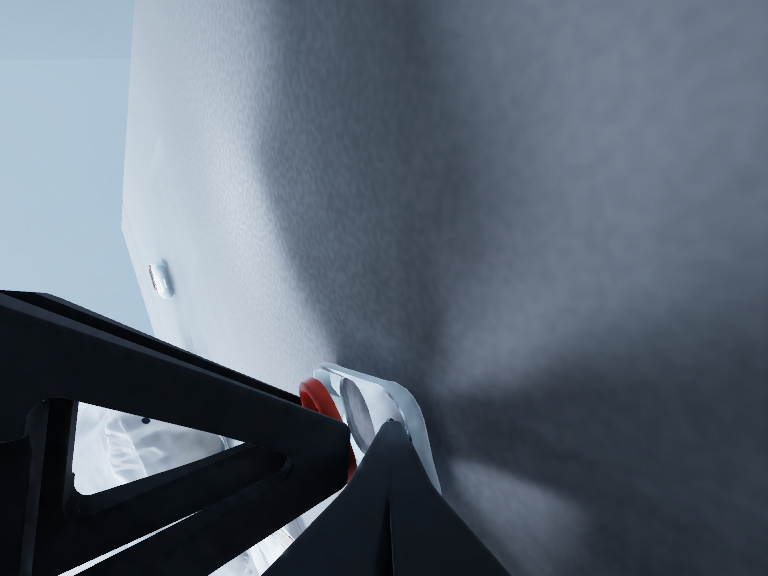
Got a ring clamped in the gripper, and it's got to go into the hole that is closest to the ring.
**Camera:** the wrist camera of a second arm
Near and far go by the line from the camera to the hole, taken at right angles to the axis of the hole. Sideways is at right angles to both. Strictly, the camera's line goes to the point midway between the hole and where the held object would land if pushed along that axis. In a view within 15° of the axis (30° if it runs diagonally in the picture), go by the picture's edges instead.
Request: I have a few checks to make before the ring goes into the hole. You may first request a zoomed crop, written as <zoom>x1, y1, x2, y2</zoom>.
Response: <zoom>230, 286, 520, 576</zoom>
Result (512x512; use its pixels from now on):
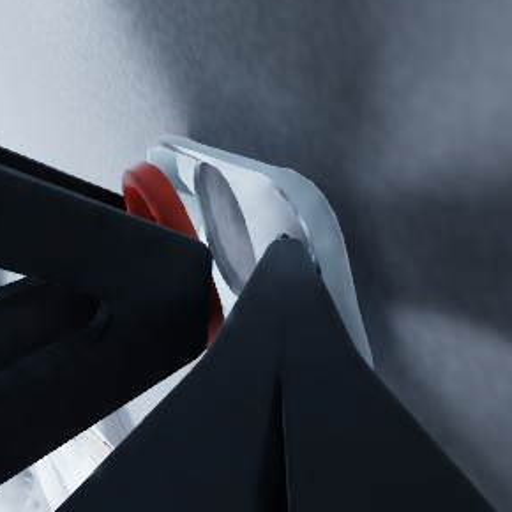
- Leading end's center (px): (183, 248)
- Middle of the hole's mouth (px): (235, 265)
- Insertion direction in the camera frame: [0.83, -0.26, 0.50]
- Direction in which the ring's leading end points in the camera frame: [0.84, -0.33, 0.43]
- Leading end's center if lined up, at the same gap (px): (198, 283)
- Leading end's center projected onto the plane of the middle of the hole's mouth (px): (220, 230)
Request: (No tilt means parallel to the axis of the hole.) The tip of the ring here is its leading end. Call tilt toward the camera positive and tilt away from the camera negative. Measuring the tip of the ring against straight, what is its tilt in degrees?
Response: +5°
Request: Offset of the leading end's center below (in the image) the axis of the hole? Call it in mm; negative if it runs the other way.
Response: -5.5
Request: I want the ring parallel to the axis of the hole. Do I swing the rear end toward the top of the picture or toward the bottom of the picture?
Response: Up
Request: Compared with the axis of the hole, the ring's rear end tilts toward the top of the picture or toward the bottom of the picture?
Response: Down
